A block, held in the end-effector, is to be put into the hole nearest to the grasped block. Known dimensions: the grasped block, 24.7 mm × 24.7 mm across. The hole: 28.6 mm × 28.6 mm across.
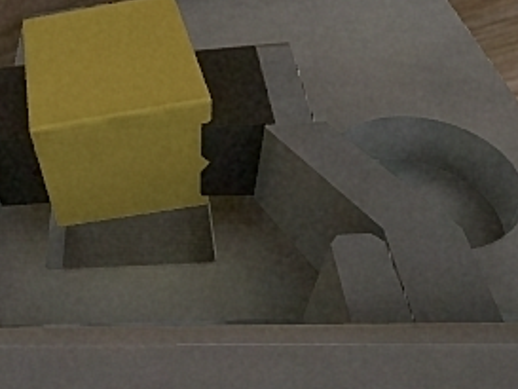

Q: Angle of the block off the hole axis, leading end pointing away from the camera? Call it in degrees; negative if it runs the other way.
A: 4.6

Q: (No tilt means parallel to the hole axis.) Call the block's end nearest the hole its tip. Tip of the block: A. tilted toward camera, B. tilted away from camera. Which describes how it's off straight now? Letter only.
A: B

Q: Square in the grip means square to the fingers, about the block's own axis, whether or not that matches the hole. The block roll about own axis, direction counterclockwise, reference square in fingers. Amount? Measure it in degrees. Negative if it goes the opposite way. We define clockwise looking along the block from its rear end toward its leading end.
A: 7.2

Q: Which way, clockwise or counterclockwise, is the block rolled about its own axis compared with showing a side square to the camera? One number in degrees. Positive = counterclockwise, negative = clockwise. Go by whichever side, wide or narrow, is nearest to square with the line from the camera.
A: 2.7

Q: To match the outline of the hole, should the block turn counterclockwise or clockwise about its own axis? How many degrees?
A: clockwise, 8.3°

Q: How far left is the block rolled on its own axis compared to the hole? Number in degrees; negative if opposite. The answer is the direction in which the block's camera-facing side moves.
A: -8.3

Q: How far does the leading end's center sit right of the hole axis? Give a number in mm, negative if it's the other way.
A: 0.4

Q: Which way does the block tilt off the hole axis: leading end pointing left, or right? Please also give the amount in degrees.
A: left, 2.8°

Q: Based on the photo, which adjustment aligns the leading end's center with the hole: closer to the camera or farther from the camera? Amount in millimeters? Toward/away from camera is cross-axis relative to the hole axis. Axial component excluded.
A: closer, 1.8 mm
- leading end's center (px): (121, 157)
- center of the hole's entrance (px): (127, 197)
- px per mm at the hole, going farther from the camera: 4.3
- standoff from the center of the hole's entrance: 8.9 mm
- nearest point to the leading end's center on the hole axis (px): (120, 165)
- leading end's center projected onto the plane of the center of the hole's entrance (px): (128, 189)
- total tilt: 5.3°
